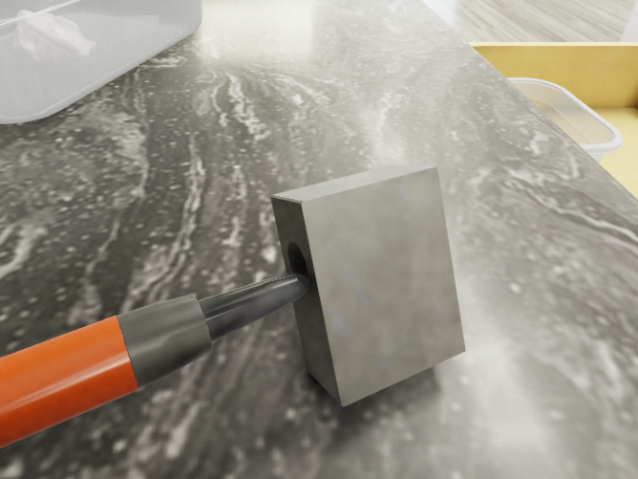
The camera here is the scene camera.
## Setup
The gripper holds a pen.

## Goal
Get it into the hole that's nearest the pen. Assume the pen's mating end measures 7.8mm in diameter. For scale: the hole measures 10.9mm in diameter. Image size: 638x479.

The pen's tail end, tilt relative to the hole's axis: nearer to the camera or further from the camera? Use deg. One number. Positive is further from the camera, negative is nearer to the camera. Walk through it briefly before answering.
If it were straight, the pen would be seen about 72° from end-on
It's seen about 69° from end-on
Its tail end leans 72 - 69 = 3° nearer to the camera, so its leading end points further from the camera
Final answer: -3
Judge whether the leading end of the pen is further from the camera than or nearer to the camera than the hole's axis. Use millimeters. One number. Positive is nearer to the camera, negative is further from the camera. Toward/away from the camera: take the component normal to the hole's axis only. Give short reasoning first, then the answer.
Leading end at (307, 280), hole at (298, 265)
Gap along the axis ≈ 0.1 mm
Pushed straight in, it lands at (307, 280)
Its miss has a component of 4.4 px nearer to the camera
Scale that way ≈ 1.45 px/mm
Offset = 4.4 / 1.45 = 3.0 mm
Final answer: 3.0
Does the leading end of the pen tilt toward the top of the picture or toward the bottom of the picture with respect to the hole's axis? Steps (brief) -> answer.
Leading end at (307, 280)
50 mm back along its center line: (42, 385)
If it were straight, that would be at (42, 369)
The difference has a component of 15.1 px toward the bottom of the picture
At about 6.11 px/mm, that's 15.1 / 6.11 = 2.5 mm
Its tail end leans asin(2.5 / 50) = 3° that way, so its leading end points toward the top of the picture
Final answer: Up
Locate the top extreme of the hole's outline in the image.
(290, 241)
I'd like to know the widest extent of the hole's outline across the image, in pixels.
51 px
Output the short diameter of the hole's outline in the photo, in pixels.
15 px
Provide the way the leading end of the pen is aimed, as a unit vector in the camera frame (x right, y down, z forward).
[0.86, -0.26, 0.43]
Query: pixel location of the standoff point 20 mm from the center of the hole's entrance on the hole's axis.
(207, 294)
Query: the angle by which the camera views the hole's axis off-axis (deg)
72°
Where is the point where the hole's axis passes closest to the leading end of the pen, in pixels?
(297, 265)
